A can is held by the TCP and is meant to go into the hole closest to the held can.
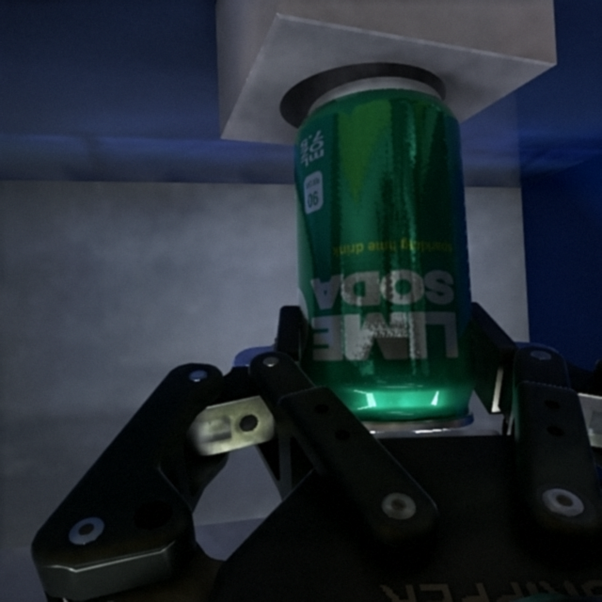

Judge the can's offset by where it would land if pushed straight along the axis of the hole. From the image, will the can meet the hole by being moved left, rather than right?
Yes

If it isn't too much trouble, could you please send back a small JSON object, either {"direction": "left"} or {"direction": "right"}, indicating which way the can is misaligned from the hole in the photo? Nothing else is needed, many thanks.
{"direction": "right"}

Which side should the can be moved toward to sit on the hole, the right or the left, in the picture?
left

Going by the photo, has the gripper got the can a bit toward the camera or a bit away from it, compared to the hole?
A bit toward the camera, 3.5 mm.

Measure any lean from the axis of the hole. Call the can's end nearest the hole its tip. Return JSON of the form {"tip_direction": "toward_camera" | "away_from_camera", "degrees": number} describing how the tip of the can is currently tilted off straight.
{"tip_direction": "away_from_camera", "degrees": 4.7}

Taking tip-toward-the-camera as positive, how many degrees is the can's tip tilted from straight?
-4.7 degrees
